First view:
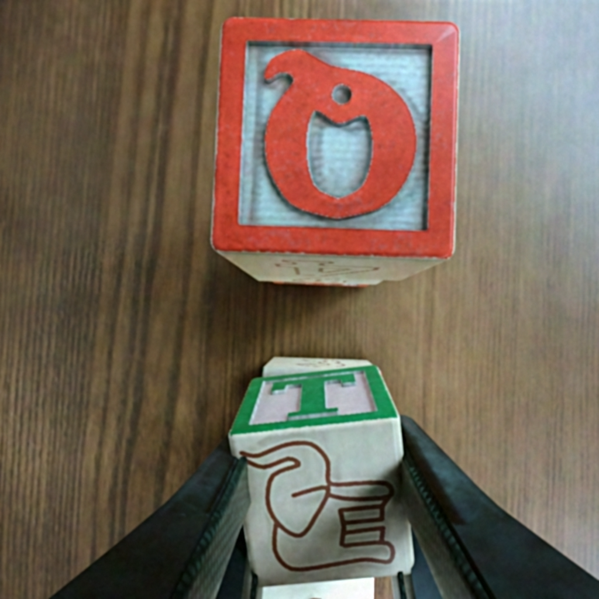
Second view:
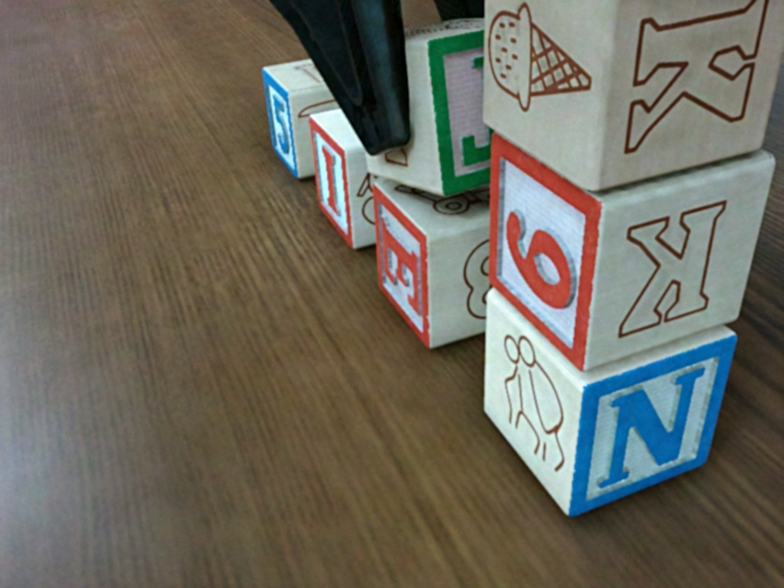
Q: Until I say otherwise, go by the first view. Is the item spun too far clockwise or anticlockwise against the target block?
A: anticlockwise
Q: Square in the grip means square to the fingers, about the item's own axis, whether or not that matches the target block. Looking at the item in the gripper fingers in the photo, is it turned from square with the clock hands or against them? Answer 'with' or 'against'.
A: against
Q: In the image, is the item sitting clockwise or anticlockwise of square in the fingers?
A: anticlockwise
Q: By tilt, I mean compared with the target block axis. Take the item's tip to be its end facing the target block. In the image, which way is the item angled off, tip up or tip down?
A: Tip up
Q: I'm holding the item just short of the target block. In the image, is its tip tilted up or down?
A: Up
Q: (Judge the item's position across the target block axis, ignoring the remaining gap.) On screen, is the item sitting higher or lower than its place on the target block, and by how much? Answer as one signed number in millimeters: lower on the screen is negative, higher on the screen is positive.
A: +0.8 mm
